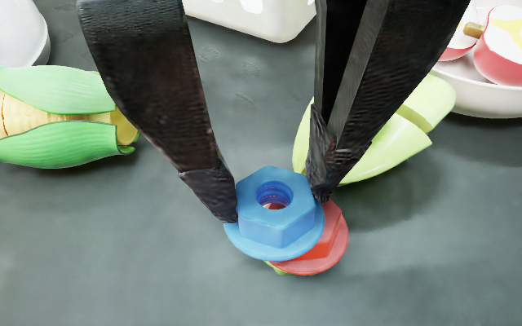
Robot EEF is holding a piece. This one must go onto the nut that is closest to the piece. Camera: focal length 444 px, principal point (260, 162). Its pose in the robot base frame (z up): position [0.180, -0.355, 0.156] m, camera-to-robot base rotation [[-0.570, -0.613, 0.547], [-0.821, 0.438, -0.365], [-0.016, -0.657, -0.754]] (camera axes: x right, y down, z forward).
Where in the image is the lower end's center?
(273, 219)

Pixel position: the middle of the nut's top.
(303, 213)

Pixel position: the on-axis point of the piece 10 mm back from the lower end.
(274, 200)

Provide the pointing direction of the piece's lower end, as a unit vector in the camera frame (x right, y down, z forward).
[0.01, 0.70, 0.71]

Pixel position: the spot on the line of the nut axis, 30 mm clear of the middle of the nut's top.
(309, 156)

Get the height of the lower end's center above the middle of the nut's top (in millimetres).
1.4 mm

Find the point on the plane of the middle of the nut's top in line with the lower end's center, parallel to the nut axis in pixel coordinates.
(273, 221)

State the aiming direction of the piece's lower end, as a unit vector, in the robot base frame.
[-0.05, 0.04, -1.00]

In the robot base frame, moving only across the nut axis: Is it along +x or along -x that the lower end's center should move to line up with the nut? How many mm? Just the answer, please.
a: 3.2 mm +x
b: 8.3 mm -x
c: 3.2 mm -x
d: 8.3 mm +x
c

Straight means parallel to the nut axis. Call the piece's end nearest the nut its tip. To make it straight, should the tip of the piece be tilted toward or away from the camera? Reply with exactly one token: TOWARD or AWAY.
AWAY

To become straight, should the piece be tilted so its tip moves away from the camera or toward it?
It should be tilted so its tip moves away from the camera.

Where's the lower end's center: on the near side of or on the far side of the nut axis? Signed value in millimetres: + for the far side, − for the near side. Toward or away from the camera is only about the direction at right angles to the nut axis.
-4.2

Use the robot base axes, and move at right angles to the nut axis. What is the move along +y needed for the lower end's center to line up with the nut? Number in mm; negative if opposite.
-10.4

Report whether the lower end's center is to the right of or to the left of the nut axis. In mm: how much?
left, 10.1 mm

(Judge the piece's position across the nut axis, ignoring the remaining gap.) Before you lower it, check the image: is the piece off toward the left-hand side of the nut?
Yes
